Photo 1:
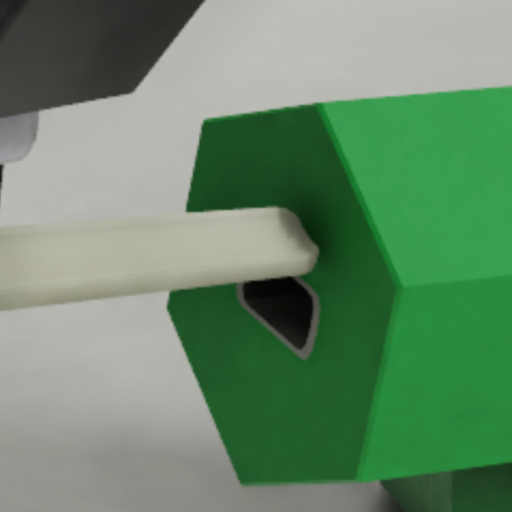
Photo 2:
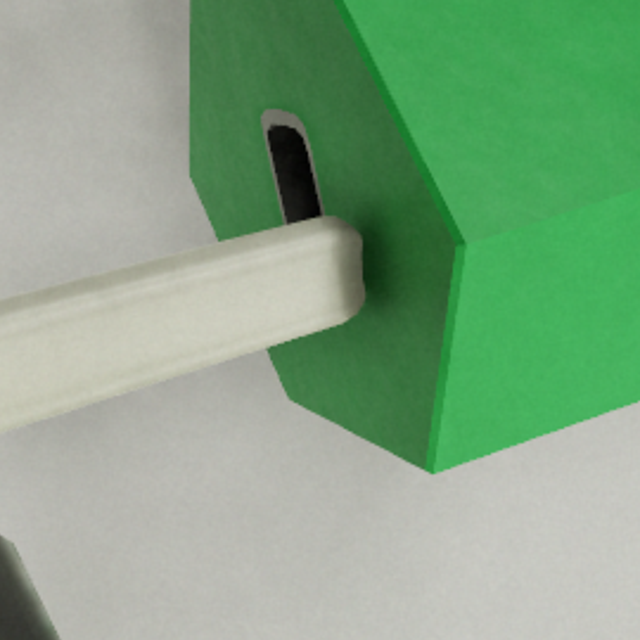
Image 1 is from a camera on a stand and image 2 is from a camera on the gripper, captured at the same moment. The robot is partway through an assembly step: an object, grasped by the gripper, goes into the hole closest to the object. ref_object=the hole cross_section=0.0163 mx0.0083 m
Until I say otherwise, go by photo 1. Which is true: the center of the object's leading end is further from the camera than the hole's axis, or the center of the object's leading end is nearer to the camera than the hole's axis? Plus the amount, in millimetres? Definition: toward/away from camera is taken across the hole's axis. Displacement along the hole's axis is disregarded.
9 mm nearer
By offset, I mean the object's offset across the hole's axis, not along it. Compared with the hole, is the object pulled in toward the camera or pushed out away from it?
Pulled in
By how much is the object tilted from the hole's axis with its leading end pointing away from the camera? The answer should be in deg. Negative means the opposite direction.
-1
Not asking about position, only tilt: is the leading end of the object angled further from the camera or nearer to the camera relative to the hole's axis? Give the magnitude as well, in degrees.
1° nearer
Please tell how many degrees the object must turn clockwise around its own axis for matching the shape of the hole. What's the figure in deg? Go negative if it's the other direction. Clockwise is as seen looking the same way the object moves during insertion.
-16
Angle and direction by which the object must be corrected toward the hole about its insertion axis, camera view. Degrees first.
16° counterclockwise
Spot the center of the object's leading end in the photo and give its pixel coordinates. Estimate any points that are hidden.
(305, 239)
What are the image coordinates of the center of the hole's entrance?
(277, 298)
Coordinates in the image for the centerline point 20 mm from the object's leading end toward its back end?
(171, 252)
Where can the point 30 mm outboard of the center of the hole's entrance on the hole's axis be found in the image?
(79, 320)
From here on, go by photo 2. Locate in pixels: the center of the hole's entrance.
(300, 204)
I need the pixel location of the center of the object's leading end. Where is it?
(357, 263)
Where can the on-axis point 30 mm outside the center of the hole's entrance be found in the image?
(15, 293)
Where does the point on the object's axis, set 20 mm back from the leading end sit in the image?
(157, 321)
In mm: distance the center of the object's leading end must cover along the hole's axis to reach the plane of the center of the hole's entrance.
1 mm
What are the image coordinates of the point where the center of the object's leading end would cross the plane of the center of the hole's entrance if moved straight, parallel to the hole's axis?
(363, 261)
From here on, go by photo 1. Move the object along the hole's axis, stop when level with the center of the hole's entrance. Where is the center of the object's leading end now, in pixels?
(309, 238)
